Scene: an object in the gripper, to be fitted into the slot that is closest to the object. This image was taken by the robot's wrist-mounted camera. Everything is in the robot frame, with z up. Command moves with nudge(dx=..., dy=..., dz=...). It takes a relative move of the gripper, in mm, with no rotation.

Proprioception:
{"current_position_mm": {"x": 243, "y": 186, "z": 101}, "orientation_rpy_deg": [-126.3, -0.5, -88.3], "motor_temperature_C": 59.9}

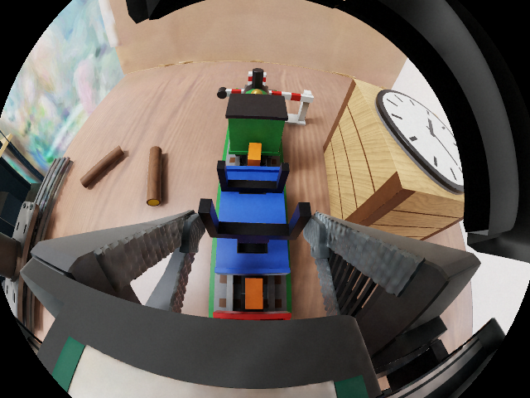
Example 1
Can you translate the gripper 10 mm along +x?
nudge(dx=10, dy=0, dz=0)
